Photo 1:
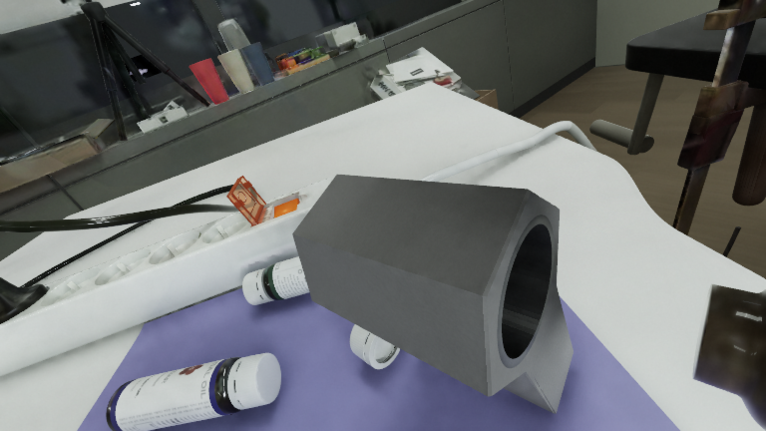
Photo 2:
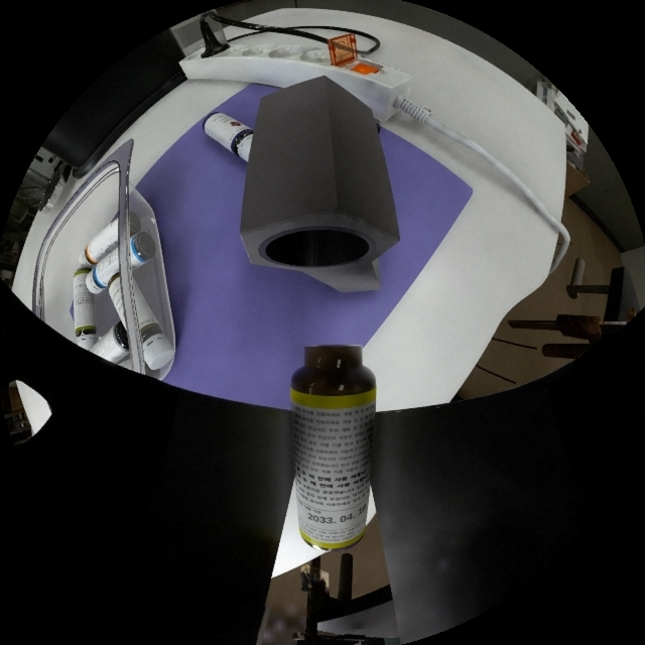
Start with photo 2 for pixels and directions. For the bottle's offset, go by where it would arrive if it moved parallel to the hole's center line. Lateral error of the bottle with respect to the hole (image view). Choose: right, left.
Right
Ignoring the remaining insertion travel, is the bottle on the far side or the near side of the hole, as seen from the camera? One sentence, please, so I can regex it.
It is on the far side.
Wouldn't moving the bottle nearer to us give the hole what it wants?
Yes
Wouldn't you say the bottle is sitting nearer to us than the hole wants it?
No
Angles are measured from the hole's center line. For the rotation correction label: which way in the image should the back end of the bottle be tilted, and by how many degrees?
Right, 2°
